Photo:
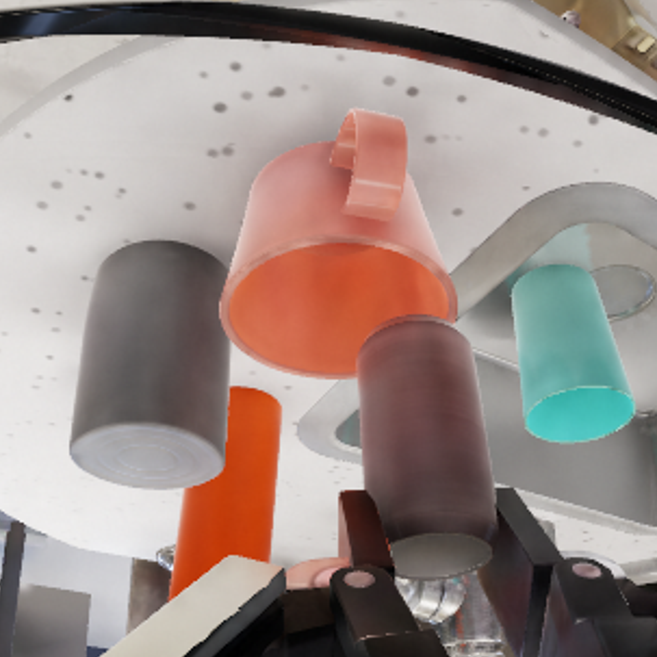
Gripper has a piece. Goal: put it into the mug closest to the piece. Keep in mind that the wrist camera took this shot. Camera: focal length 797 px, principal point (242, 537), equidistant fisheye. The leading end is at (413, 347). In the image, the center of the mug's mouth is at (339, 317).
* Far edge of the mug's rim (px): (347, 375)
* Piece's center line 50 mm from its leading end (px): (433, 539)
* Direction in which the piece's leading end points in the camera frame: [0.03, -0.90, 0.44]
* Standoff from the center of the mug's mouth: 11 mm
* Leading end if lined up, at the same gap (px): (340, 354)
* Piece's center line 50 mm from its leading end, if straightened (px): (428, 548)
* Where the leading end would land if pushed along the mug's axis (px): (409, 309)
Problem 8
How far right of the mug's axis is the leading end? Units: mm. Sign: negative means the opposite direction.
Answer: 17
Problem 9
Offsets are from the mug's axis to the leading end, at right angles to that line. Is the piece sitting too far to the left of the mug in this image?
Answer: No
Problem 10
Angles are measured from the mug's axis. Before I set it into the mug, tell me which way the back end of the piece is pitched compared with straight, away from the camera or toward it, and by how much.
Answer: Toward the camera by 5°
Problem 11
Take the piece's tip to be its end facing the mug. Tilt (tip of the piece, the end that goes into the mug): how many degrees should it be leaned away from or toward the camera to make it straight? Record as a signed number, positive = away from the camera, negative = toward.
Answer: -5°
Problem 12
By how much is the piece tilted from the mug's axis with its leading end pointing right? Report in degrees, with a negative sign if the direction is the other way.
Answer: -1
